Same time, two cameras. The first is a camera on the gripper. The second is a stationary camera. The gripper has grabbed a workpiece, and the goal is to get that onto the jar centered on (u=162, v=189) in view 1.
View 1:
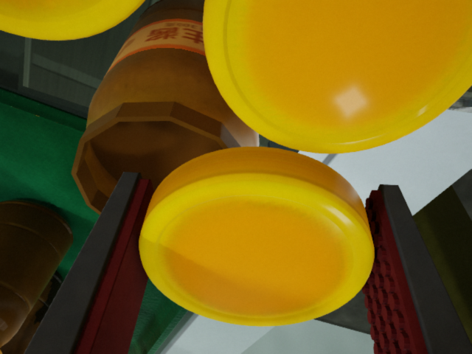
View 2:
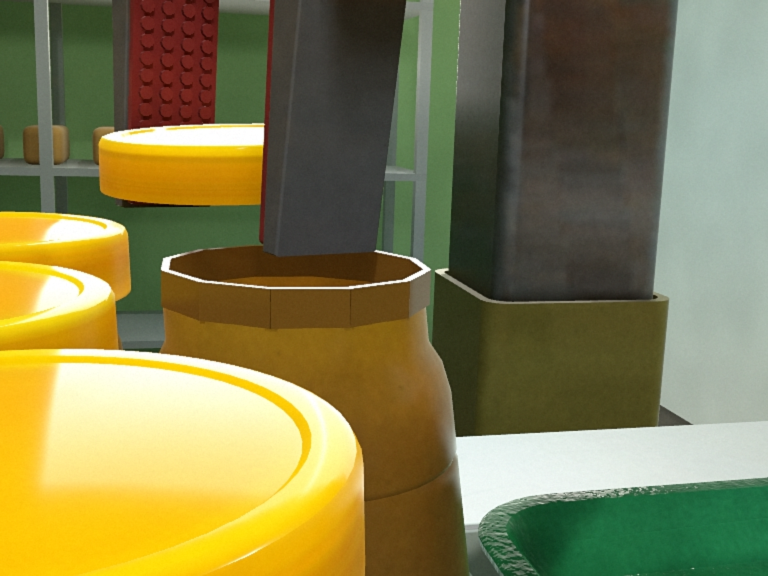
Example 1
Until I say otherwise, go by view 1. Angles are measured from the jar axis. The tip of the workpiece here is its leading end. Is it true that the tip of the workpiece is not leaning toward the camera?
Yes

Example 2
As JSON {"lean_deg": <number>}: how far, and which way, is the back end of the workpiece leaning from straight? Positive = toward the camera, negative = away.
{"lean_deg": 3}

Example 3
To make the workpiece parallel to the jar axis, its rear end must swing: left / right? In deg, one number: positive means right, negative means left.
2

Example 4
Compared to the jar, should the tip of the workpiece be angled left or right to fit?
Left.
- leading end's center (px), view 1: [254, 235]
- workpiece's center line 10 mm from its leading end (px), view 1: [253, 265]
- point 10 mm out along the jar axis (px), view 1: [155, 215]
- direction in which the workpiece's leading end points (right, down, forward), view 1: [0.07, -0.63, 0.77]
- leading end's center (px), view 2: [241, 184]
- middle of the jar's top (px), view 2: [296, 263]
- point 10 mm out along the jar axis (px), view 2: [296, 212]
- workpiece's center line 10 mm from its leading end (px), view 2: [239, 137]
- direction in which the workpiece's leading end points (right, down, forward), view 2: [0.00, 0.97, 0.24]
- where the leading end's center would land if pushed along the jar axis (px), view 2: [241, 244]
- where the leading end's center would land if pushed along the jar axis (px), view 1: [255, 200]

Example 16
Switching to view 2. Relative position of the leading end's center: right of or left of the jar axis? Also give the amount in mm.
left, 11.3 mm
